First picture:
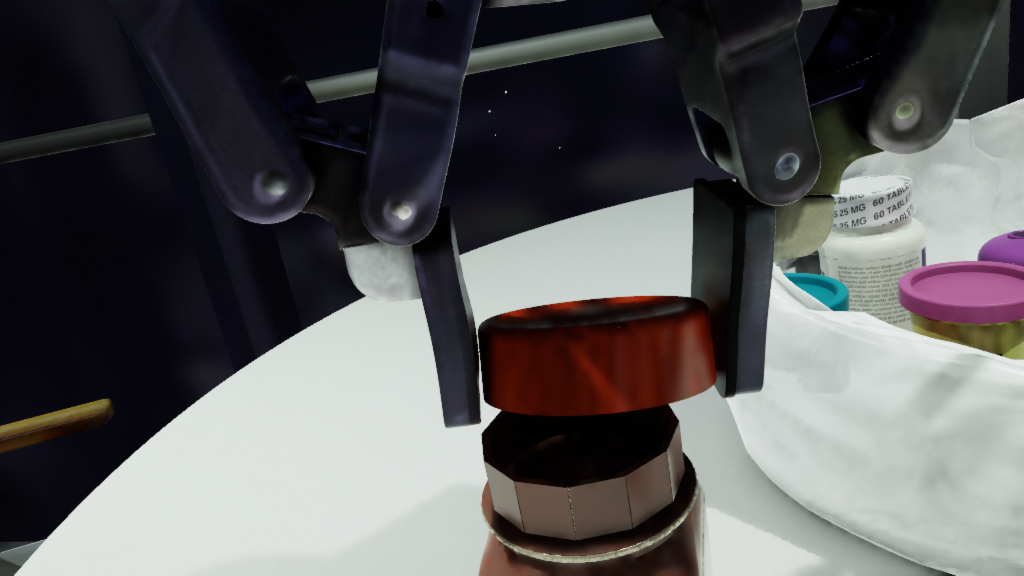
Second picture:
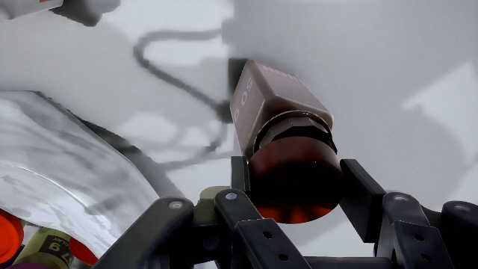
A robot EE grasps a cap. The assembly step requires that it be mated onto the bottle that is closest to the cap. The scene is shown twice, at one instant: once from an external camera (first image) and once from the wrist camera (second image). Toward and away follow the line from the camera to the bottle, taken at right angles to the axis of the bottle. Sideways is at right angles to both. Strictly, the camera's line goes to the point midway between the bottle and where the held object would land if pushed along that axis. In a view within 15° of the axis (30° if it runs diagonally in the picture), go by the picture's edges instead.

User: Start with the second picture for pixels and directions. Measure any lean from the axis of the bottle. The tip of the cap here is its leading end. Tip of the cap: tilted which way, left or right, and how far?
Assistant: 11° to the right
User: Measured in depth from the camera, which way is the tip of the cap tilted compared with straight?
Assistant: Toward the camera
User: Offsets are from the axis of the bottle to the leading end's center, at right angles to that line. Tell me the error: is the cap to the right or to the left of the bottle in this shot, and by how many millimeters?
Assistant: To the left, 5.8 millimeters
